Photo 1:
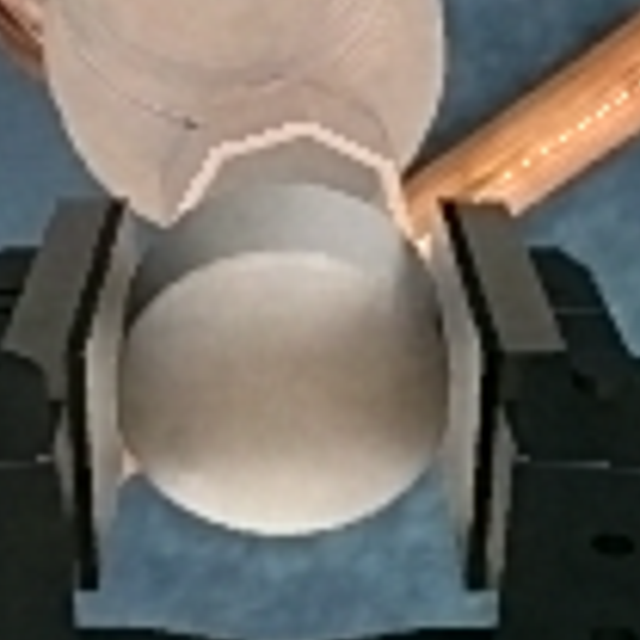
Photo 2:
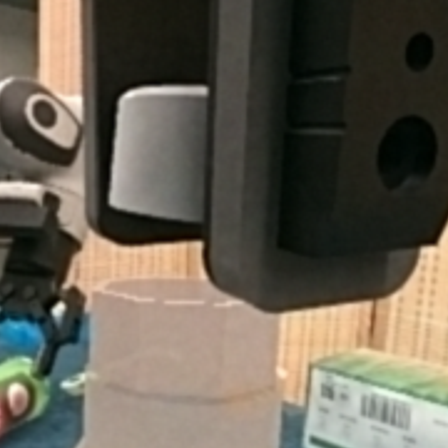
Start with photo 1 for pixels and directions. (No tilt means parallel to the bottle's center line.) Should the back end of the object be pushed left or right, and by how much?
Right, 5.6°
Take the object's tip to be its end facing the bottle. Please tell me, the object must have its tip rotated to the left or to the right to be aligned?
To the left.
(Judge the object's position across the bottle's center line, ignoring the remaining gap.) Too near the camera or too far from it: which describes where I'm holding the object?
Too far from it.
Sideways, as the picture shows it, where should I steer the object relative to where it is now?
Further right
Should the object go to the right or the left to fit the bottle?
It should go to the right.
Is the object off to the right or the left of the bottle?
It's off to the left.
